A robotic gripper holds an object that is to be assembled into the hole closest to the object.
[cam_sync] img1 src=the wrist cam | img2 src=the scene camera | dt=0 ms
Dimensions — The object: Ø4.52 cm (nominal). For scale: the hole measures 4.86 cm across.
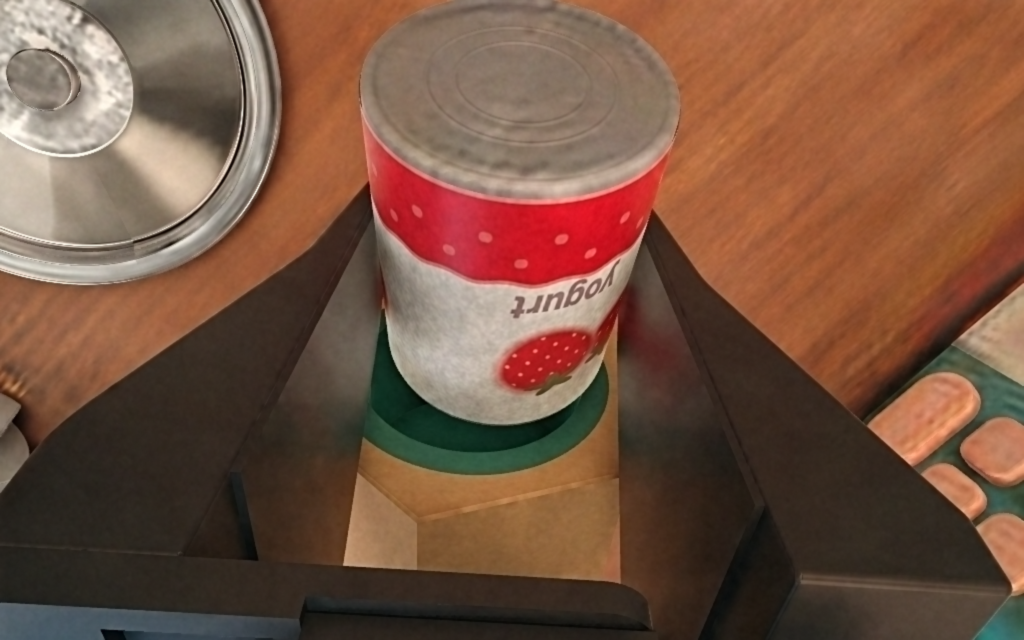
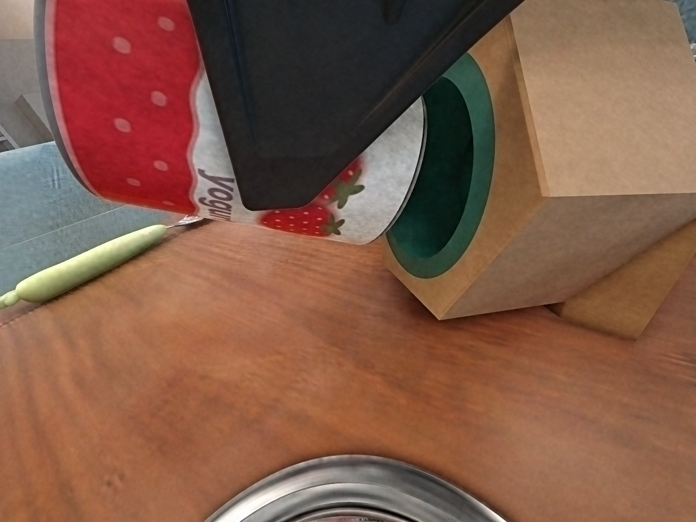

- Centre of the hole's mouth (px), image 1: [473, 368]
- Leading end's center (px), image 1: [497, 331]
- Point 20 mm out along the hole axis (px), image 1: [478, 294]
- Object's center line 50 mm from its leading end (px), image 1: [516, 142]
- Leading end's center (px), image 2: [375, 170]
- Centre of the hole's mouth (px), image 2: [415, 177]
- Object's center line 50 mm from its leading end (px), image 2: [178, 107]
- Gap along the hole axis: 10.8 mm
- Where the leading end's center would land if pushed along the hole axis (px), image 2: [409, 170]
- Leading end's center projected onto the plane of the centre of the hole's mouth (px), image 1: [494, 370]

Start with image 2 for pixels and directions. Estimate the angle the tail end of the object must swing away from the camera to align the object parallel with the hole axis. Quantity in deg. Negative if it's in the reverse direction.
7

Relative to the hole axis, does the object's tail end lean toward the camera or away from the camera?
Toward

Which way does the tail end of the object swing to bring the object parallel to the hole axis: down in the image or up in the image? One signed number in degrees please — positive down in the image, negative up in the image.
15

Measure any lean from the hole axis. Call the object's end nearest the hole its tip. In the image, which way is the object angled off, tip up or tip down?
Tip down

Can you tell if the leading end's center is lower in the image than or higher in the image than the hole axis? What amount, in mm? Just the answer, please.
Higher, 1.9 mm

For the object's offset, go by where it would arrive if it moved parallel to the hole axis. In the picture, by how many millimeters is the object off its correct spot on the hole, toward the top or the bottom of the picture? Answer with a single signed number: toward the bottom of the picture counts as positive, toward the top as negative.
-1.9 mm

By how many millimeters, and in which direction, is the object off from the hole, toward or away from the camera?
4.1 mm away from the camera

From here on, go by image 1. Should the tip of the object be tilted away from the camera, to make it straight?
No

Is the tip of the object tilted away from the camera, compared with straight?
Yes
